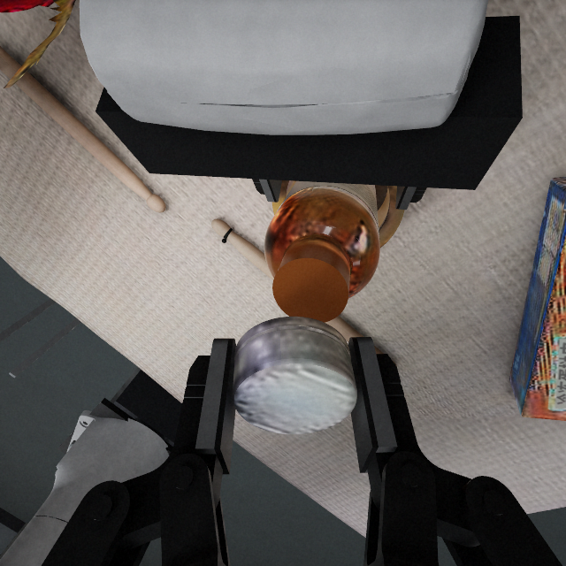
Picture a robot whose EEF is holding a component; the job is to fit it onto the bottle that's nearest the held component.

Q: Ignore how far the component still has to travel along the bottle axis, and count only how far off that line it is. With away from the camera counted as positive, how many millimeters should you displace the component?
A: -3.3 mm
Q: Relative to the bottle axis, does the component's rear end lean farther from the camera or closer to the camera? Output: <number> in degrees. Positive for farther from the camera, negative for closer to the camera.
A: +5.1
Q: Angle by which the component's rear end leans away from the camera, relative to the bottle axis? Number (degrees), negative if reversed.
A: +5.1
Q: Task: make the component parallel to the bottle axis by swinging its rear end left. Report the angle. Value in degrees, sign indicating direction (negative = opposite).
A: +14.7
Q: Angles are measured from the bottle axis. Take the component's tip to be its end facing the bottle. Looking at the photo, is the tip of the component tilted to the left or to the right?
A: To the left.
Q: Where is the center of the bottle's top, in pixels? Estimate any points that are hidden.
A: (309, 292)
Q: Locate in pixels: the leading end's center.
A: (292, 357)
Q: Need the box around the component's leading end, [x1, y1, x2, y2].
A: [234, 315, 349, 391]
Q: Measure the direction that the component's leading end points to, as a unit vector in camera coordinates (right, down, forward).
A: [-0.01, -0.62, 0.78]
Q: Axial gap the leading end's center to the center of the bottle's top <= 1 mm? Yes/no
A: No
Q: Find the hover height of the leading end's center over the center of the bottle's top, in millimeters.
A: 38.7
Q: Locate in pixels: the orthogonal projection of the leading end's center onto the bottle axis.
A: (291, 349)
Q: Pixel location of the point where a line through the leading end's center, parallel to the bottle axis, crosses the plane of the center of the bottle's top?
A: (309, 299)
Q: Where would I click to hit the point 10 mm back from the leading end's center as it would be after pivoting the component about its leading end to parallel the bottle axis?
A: (285, 377)
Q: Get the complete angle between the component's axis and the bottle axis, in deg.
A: 15.5
